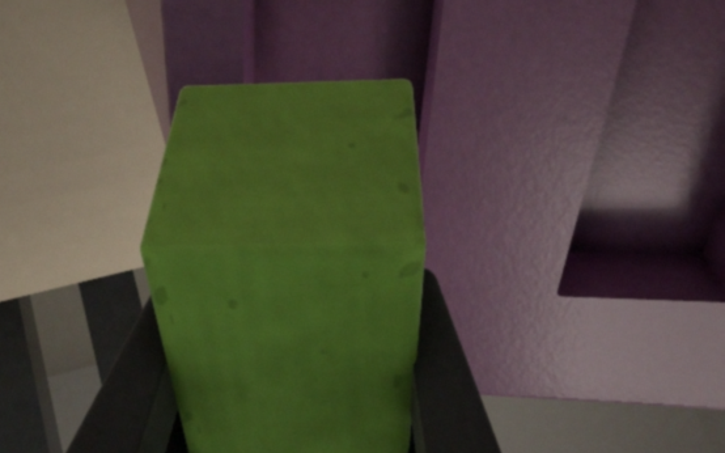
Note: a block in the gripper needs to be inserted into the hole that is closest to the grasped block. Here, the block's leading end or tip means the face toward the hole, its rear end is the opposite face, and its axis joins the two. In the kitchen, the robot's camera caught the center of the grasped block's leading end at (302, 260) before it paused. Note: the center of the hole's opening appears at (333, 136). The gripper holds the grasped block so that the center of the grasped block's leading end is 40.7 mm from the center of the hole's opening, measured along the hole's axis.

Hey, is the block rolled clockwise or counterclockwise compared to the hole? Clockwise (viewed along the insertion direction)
counterclockwise
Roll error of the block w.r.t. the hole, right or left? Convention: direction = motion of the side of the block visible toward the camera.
left
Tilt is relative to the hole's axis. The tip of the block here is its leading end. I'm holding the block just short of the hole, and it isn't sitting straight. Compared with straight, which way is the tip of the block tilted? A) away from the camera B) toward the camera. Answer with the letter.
B
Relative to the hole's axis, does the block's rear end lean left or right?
right
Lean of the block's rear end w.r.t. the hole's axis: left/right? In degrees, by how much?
2° right
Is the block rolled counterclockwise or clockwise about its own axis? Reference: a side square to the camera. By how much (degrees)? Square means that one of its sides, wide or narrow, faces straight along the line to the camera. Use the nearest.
5° counterclockwise
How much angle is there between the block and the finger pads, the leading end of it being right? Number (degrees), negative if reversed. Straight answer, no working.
0
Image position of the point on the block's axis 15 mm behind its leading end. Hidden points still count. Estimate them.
(297, 342)
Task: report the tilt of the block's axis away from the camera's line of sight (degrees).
46
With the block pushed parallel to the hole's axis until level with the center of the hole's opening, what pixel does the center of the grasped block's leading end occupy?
(317, 133)
